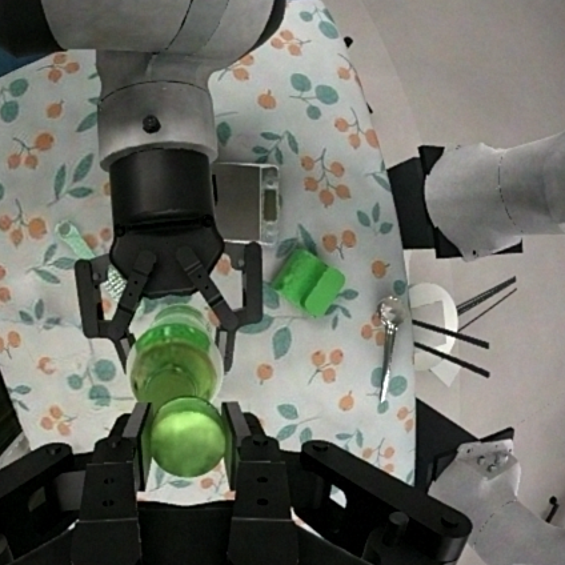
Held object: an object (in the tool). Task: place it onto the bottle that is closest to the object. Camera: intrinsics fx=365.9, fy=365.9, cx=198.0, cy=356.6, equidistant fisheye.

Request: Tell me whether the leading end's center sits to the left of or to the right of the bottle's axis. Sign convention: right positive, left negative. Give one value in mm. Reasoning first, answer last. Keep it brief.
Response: Leading end at (187, 428), bottle at (169, 404)
Gap along the axis ≈ 27.6 mm
Pushed straight on, it lands at (188, 404)
Its miss has a component of 18.7 px right
Scale that way ≈ 2.02 px/mm
Offset = 18.7 / 2.02 = 9.3 mm
Answer: 9.3
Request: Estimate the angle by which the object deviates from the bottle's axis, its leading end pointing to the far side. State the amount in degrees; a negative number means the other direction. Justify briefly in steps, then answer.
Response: Leading end at (187, 428)
10 mm back along its center line: (187, 439)
If it were straight, that would be at (187, 438)
The difference has a component of 0.0 px to the far side
At about 2.22 px/mm, that's 0.0 / 2.22 = 0.0 mm
Its back end leans asin(0.0 / 10) = 0° that way
Answer: 0
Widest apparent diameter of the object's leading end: 71 px
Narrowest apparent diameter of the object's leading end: 64 px
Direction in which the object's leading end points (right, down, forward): [-0.03, -0.24, 0.97]
